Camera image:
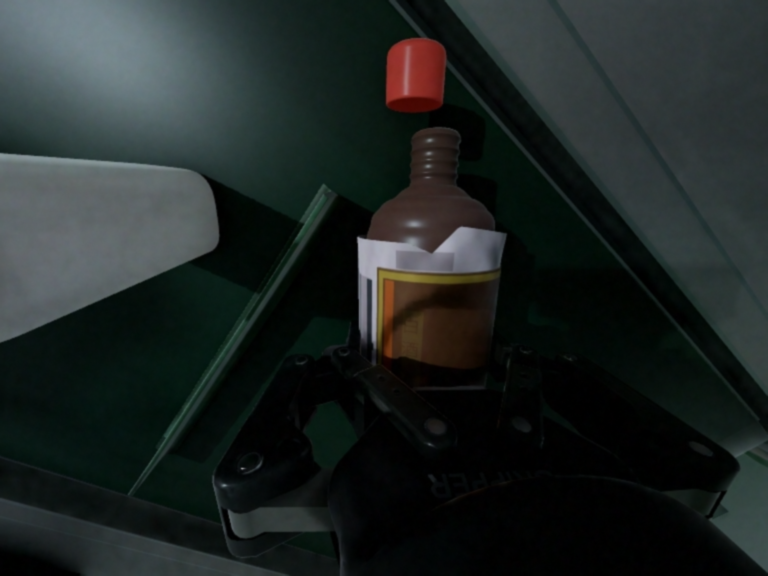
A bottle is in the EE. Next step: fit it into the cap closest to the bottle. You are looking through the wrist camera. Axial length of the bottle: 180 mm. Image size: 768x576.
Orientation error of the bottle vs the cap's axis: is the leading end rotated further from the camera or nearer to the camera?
Further

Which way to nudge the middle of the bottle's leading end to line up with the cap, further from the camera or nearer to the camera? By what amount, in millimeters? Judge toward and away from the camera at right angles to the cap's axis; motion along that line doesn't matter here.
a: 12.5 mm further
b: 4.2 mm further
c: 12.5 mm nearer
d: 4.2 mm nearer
b

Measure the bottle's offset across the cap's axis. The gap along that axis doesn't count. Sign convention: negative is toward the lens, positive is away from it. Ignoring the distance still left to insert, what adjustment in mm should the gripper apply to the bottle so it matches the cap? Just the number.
4.2
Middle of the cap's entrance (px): [414, 105]
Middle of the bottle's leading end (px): [435, 135]
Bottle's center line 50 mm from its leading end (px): [429, 239]
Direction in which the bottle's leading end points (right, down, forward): [0.02, -0.97, -0.24]
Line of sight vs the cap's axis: 77°
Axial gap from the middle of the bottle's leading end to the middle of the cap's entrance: 13.4 mm
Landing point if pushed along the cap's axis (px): [438, 102]
